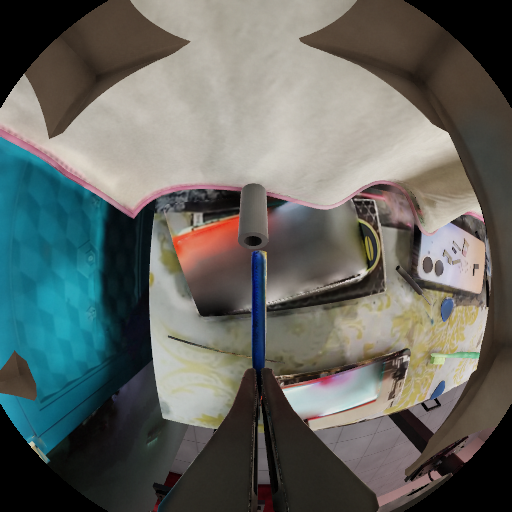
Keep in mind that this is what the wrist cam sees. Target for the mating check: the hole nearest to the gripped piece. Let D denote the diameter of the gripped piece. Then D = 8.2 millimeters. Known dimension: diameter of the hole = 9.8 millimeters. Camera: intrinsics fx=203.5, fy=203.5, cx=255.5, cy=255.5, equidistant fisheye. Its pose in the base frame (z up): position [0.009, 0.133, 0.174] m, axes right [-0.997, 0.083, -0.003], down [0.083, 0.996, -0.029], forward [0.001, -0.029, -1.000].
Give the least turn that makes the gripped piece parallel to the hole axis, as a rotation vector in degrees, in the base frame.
[11, -1, 0]
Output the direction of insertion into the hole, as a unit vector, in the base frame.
[-0.07, -0.87, -0.48]
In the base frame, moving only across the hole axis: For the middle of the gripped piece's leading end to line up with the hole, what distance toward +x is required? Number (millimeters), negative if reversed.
+3.3
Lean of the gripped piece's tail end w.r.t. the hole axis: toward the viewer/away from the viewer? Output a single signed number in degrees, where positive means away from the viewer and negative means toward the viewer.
+11
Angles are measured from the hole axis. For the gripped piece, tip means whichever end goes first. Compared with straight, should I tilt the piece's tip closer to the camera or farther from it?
Farther from the camera.
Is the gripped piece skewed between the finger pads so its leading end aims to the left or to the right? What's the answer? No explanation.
Right
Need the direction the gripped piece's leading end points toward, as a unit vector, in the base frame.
[-0.09, -0.95, -0.30]
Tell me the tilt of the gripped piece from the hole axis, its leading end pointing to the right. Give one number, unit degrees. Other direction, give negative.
0
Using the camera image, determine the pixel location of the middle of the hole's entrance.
(253, 241)
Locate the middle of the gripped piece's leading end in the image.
(259, 253)
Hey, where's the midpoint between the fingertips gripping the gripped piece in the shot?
(258, 375)
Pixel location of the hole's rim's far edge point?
(253, 246)
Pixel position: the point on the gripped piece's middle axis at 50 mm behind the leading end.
(258, 349)
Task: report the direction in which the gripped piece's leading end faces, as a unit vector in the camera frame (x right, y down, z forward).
[0.01, -0.94, 0.33]
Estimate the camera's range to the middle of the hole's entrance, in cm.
11.4 cm
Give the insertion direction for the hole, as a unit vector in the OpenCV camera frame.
[0.00, -0.86, 0.51]
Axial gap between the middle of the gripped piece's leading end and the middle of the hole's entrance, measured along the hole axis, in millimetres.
7.8 mm
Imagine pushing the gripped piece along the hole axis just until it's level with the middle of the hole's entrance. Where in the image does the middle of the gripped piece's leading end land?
(259, 241)
